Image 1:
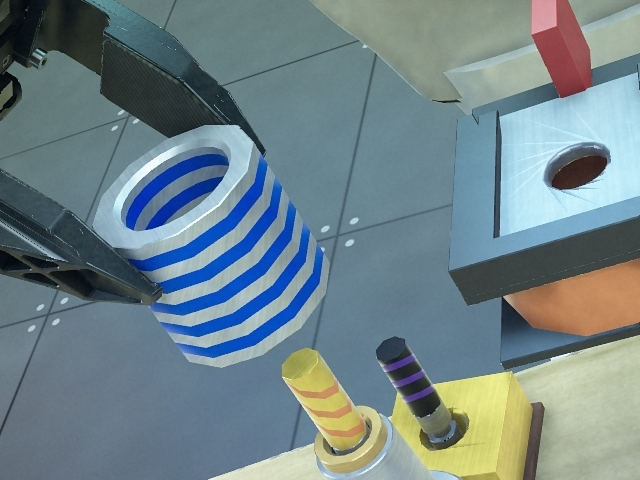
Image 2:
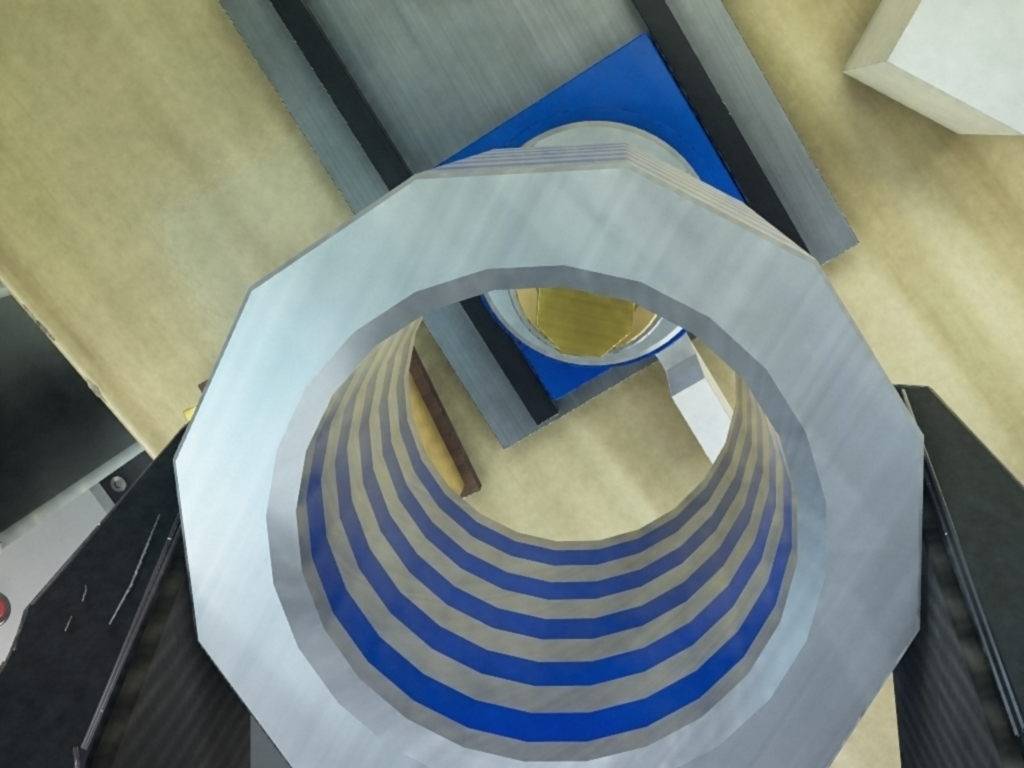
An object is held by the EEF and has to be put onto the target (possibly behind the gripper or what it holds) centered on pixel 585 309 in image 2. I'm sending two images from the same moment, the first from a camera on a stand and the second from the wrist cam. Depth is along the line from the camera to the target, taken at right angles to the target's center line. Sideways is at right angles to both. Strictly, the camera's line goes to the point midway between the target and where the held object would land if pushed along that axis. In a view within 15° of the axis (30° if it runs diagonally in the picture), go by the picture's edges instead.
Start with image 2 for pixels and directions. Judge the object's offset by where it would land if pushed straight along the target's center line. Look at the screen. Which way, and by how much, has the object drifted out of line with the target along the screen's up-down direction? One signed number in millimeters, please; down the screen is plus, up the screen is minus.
+3.8 mm

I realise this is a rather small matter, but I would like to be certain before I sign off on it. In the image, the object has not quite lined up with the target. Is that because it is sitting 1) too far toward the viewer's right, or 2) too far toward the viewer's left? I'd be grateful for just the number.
2
